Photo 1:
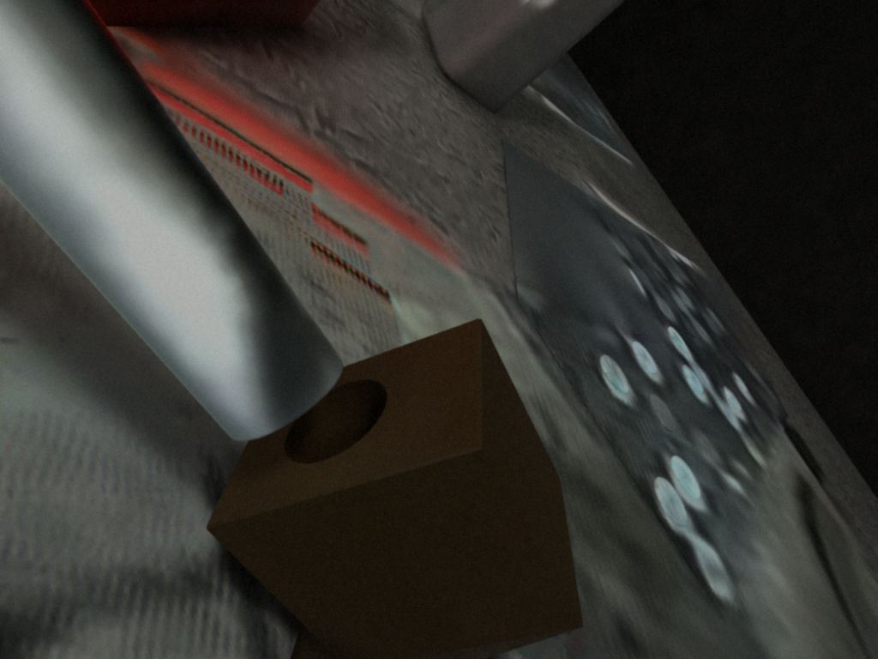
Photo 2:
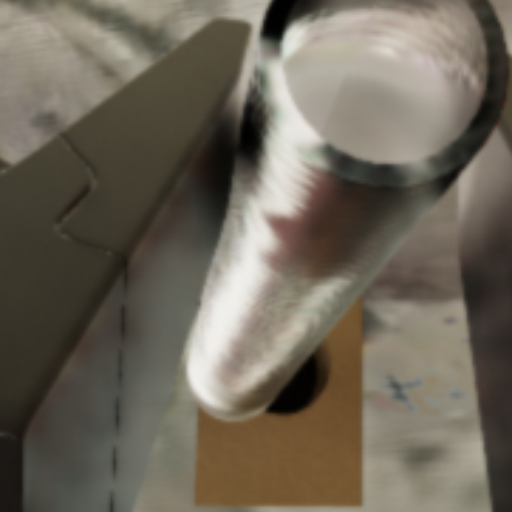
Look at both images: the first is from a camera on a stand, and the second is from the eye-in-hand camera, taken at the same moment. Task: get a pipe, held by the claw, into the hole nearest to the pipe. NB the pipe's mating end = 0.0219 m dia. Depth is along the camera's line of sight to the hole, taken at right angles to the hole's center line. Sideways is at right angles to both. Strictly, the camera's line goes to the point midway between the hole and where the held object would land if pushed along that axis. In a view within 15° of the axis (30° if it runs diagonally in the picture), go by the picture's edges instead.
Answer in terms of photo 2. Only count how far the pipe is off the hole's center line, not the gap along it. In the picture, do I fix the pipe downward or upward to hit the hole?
Fix it upward in the picture.

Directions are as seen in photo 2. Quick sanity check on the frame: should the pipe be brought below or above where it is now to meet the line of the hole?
Above

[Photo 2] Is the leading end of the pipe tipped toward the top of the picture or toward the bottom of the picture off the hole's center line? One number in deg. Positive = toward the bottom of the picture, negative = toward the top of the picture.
+2.1

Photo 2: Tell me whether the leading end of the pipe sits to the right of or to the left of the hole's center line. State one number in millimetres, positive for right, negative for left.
-11.9
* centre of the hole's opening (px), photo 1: [335, 418]
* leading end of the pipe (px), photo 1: [289, 399]
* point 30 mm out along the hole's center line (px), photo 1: [248, 298]
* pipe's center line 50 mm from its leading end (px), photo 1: [68, 120]
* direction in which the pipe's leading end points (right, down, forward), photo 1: [0.45, 0.77, 0.44]
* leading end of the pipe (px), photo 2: [234, 370]
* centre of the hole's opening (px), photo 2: [282, 362]
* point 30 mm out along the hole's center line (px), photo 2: [290, 352]
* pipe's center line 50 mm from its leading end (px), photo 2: [247, 343]
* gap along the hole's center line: 14.9 mm
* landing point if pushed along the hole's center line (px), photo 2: [232, 374]
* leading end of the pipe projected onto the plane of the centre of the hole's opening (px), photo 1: [334, 458]
